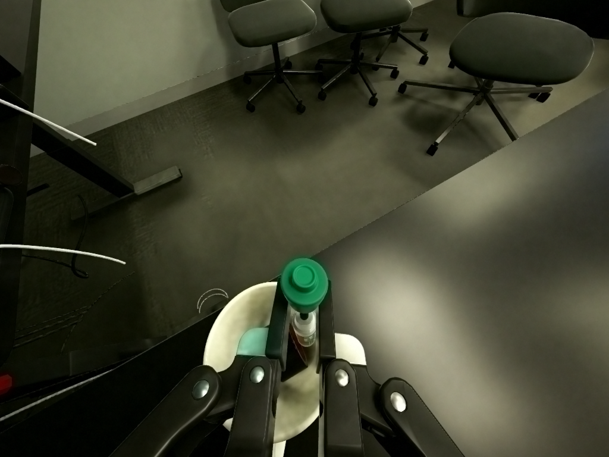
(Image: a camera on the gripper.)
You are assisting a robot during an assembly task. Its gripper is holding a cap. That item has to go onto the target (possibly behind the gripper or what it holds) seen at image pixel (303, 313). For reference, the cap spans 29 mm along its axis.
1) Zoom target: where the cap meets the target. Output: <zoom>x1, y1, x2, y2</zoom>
<zoom>260, 250, 360, 350</zoom>
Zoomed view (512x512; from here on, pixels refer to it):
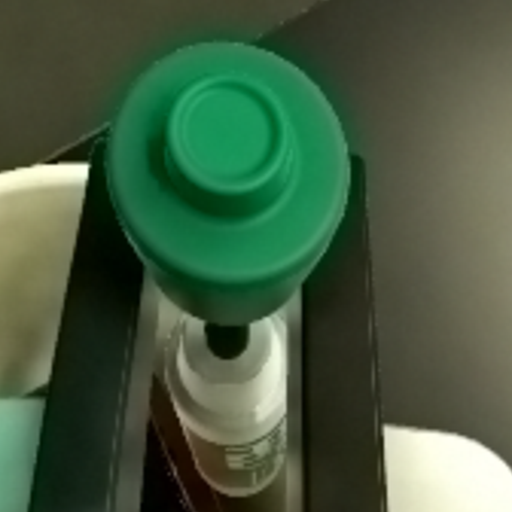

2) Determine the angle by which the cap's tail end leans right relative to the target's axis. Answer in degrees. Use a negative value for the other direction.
5

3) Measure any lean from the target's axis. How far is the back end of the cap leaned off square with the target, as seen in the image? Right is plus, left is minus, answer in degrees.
5°

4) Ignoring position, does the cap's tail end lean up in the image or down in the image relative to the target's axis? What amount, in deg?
7 degrees up

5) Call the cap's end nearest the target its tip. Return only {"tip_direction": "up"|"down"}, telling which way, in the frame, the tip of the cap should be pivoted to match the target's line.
{"tip_direction": "up"}

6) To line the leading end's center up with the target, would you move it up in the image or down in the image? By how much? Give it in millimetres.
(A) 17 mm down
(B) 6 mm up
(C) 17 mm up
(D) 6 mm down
D

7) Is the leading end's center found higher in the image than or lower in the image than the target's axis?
higher

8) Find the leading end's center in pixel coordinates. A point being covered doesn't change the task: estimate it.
[225, 232]

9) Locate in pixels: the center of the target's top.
[225, 325]

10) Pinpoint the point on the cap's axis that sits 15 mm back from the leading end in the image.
[226, 181]

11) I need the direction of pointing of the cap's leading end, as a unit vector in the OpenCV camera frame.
[-0.01, 0.55, 0.83]

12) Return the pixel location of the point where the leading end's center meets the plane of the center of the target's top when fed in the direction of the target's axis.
[243, 266]

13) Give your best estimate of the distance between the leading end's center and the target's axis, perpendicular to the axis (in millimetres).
7
